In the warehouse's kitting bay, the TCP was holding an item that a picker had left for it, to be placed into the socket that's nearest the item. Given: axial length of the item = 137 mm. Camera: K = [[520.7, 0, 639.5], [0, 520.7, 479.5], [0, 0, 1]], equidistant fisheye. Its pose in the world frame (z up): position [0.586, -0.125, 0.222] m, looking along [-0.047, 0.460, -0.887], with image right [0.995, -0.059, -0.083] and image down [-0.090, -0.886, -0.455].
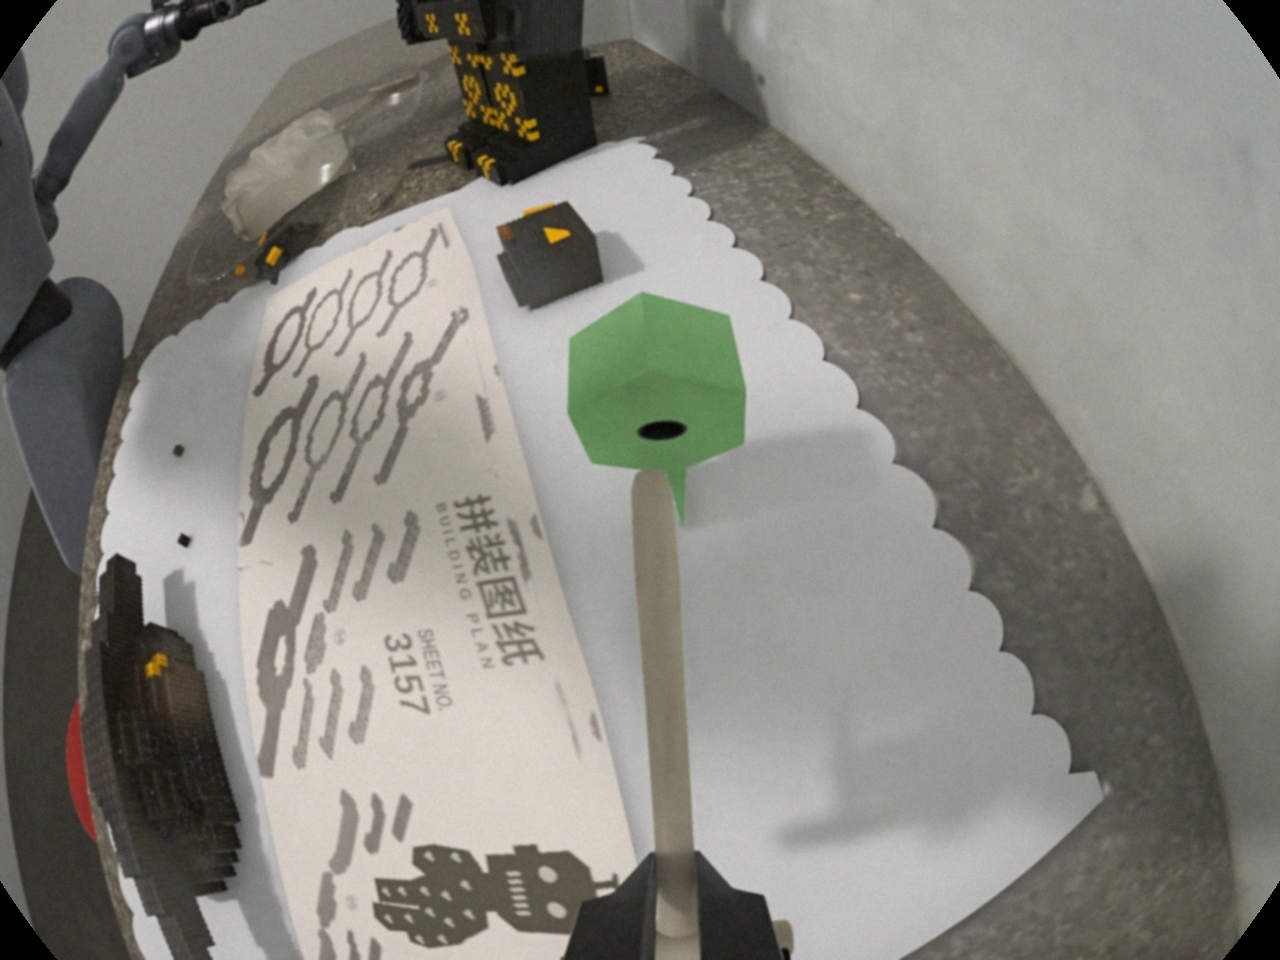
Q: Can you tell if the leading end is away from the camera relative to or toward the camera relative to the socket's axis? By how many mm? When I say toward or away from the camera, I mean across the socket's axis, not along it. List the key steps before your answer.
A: Leading end at x=649, y=471, socket at x=662, y=430
Gap along the axis ≈ 15.6 mm
Pushed straight in, it lands at x=646, y=425
Its miss has a component of 6.8 px toward the camera
Scale that way ≈ 1.8 px/mm
Offset = 6.8 / 1.8 = 3.8 mm
So: Toward, 3.8 mm
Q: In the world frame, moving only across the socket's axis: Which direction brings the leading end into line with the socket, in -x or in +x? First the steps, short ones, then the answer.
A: Move right ≈ 4.6 mm, along [1.00, 0.00, -0.01]
Move away from the camera ≈ 3.8 mm, along [-0.01, 0.00, -1.00]
x: 4.6 × 1.0 + 3.8 × -0.01 = 4.6 mm
So: +x
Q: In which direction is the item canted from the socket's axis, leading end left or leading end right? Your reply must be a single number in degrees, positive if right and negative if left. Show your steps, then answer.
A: Leading end at x=649, y=471
50 mm back along its center line: x=662, y=647
If it were straight, that would be at x=663, y=647
The difference has a component of 1.0 px left
At about 4.0 px/mm, that's 1.0 / 4.0 = 0.2 mm
Its tail end leans asin(0.2 / 50) = 0° that way
So: 0
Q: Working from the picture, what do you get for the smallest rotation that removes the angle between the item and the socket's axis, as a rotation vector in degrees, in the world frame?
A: [-1, 0, 0]
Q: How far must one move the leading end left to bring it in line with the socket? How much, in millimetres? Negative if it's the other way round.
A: -4.6
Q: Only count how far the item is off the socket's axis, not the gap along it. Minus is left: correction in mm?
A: 4.6 mm
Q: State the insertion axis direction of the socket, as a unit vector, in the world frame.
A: [0.00, 1.00, 0.00]
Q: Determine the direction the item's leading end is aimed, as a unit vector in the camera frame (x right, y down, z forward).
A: [-0.05, -0.89, 0.45]
